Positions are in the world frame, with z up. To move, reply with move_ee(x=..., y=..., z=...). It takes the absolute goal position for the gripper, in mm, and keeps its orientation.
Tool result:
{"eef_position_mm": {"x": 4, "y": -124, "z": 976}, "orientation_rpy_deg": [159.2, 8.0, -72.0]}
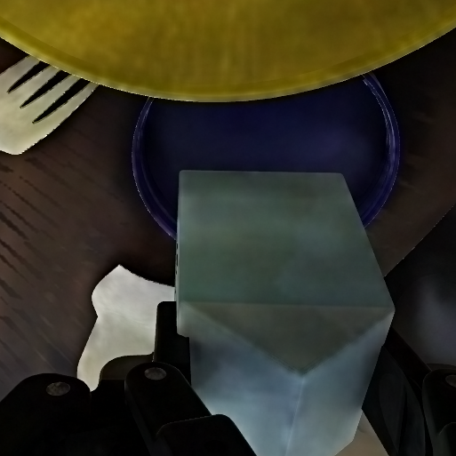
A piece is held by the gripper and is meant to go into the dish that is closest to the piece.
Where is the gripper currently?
{"x": 4, "y": -124, "z": 976}

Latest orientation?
[159.2, 8.0, -72.0]

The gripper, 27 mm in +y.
move_ee(x=4, y=-97, z=976)

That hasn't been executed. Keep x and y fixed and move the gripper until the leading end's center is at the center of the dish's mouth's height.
move_ee(x=4, y=-124, z=947)
